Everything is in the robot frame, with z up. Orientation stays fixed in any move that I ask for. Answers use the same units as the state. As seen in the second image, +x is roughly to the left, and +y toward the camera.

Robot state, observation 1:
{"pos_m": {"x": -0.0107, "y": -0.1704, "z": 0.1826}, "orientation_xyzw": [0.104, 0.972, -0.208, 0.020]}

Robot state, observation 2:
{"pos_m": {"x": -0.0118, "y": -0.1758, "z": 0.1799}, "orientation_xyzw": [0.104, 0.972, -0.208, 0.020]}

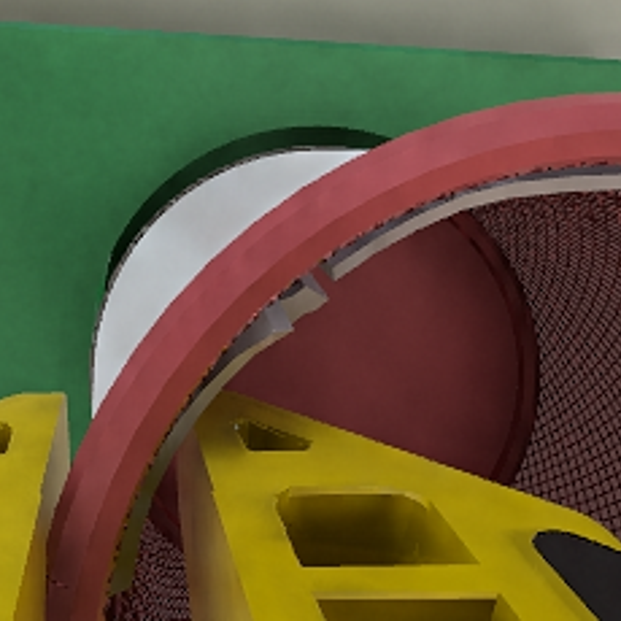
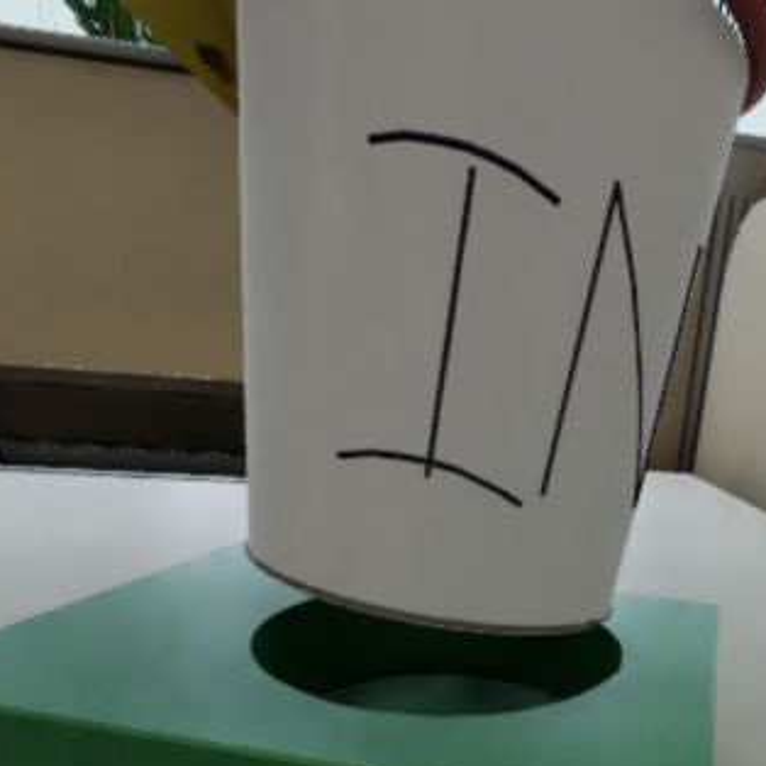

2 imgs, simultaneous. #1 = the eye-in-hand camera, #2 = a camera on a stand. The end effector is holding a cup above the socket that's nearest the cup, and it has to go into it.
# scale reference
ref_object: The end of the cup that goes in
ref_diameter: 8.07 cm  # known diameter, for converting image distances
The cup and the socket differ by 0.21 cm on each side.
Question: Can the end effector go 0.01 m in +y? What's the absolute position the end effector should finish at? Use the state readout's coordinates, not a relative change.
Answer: {"x": -0.0118, "y": -0.1658, "z": 0.1799}
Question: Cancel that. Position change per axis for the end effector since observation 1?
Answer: {"x": -0.0011, "y": -0.0054, "z": -0.0027}
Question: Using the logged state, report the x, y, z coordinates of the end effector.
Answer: {"x": -0.0118, "y": -0.1758, "z": 0.1799}
